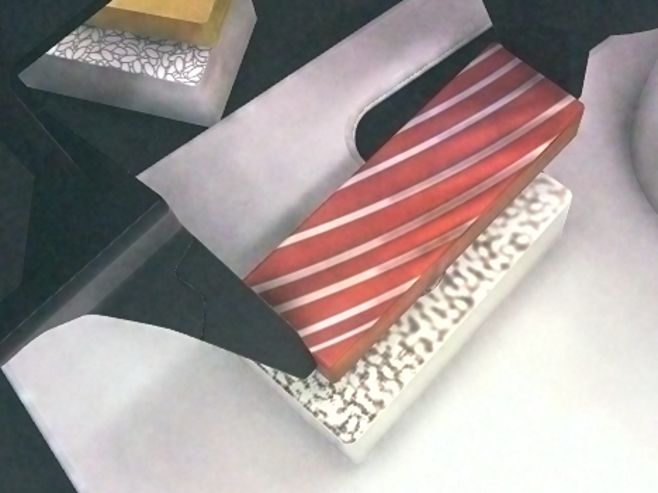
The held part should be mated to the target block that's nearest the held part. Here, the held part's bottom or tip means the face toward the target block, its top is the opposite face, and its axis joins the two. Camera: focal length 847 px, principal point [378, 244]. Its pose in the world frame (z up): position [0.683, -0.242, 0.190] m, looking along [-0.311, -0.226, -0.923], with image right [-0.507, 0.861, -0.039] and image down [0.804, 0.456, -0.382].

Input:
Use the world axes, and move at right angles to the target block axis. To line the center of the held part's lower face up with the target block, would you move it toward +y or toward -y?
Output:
+y
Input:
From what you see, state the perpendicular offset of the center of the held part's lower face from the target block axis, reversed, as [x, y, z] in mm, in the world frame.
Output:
[9.1, 0.7, 0.0]
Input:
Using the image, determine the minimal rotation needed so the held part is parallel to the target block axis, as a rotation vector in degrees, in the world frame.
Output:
[-2, 1, 0]
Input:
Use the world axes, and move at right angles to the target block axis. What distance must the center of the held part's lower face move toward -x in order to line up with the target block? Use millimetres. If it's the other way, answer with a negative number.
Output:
-9.1
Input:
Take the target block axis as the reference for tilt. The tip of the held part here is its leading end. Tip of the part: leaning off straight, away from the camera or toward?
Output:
Toward
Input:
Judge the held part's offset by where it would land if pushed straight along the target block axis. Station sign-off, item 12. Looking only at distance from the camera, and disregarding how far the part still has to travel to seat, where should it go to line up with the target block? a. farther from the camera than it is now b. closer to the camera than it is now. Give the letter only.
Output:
b
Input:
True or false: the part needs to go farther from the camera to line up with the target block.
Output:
False
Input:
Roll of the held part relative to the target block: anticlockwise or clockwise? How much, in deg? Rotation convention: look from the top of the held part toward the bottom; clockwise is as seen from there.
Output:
2° clockwise
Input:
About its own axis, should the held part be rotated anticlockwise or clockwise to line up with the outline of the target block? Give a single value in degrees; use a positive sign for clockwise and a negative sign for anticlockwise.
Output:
-2
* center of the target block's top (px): [399, 258]
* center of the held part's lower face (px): [418, 217]
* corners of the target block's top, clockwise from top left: [440, 94], [578, 193], [350, 452], [212, 327]
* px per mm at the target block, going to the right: 4.9
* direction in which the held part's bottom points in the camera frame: [0.06, 0.41, 0.91]
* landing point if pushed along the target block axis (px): [418, 222]
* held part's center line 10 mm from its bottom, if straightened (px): [418, 196]
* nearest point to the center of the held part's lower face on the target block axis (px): [399, 254]
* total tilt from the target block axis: 2°
